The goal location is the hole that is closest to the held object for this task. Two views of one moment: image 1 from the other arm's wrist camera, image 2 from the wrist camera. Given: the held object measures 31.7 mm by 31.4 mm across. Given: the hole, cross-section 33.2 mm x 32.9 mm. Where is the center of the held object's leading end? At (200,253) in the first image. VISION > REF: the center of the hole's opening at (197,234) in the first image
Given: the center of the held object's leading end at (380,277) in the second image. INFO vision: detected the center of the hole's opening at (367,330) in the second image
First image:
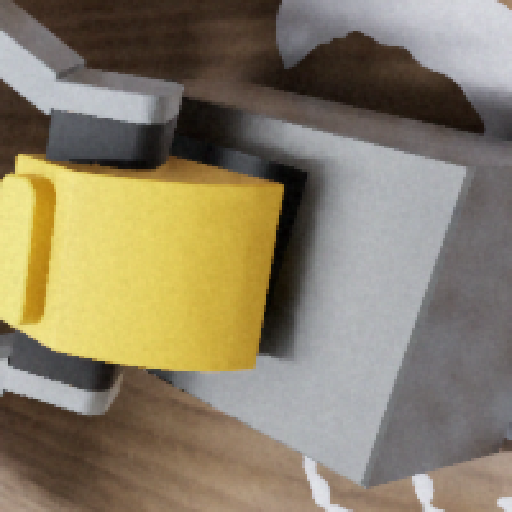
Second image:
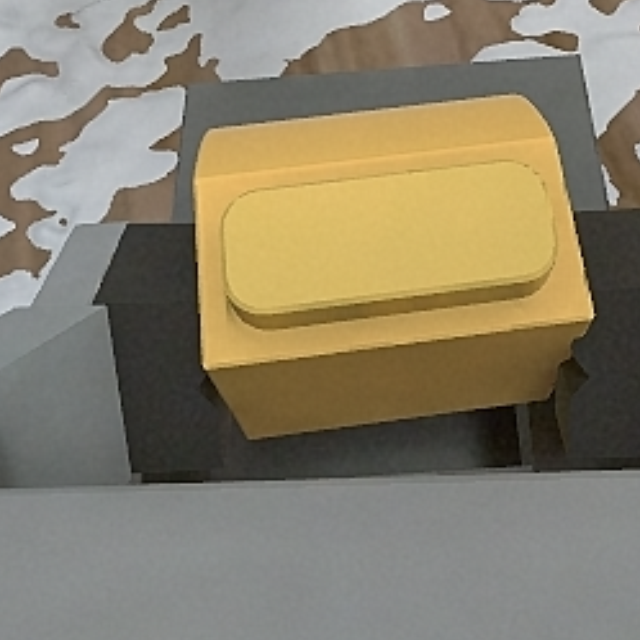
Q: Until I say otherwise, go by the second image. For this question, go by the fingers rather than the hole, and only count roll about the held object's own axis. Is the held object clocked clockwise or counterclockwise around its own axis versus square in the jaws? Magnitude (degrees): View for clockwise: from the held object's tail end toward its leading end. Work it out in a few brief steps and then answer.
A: Across its leading end, its midline runs from (237,295) to (521,259)
Square in the fingers, that would run from (237,281) to (523,273)
So it's rolled about 6° counterclockwise
Final answer: Counterclockwise, 6°

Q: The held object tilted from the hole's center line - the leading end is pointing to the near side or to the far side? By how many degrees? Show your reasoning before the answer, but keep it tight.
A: If it were straight, the held object would be seen about 31° from end-on
It's seen about 19° from end-on
Its tail end leans 31 - 19 = 12° to the near side, so its leading end points to the far side
Final answer: Far side, 12°

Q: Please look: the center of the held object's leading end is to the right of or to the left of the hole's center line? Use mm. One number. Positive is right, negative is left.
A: 2.5

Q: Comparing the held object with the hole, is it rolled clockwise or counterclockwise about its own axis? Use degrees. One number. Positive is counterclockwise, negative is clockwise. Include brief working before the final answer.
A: Across its leading end, its midline runs from (237,295) to (521,259)
Matched to the hole, that would run from (237,283) to (523,271)
So it's rolled about 5° counterclockwise
Final answer: 5

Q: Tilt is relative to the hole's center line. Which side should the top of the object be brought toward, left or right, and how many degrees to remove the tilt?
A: Left, 2°

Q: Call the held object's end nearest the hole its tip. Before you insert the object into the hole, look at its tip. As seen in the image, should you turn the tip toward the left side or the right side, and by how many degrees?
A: The right side, 2 degrees

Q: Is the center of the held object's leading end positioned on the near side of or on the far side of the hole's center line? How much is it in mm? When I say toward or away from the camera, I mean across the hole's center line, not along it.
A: Far side, 3.9 mm

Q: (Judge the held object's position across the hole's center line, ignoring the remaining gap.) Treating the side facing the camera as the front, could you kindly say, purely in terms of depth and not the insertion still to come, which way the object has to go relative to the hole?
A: Toward the front
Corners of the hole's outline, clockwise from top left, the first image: (144,124), (309,172), (254,355), (105,285)
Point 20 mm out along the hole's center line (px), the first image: (121,239)
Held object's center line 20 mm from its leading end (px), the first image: (104,258)
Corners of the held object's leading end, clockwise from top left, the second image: (228,166), (496,135), (548,399), (247,440)
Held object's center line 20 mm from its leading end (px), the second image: (378,206)
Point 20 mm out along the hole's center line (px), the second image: (348,232)
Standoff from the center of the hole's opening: 4.0 mm
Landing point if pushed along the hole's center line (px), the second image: (383,295)
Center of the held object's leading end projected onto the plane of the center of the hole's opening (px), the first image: (214,252)
